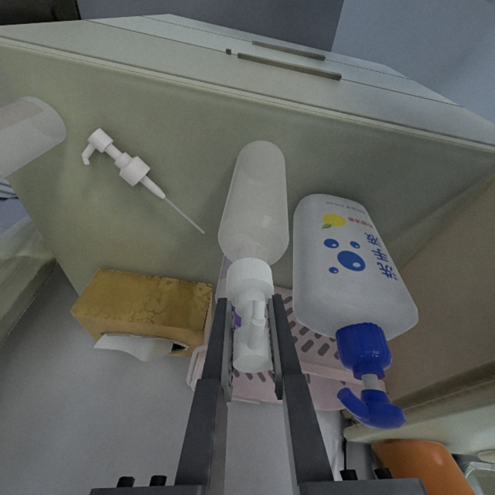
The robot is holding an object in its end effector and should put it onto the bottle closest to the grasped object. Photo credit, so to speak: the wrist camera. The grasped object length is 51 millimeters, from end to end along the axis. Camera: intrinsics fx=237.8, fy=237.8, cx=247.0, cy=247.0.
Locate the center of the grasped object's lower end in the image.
(249, 273)
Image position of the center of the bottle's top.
(251, 255)
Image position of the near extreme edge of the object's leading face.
(250, 256)
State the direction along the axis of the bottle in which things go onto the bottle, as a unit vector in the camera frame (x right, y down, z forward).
[0.09, -0.71, 0.70]
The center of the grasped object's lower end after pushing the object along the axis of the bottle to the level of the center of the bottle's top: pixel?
(251, 255)
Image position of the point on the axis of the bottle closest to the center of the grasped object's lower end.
(249, 273)
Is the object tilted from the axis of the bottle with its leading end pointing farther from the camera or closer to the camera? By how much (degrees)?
8.7° farther
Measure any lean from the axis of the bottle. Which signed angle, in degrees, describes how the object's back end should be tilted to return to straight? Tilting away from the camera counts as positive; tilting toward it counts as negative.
+8.7°
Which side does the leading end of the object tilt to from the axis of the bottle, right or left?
Left
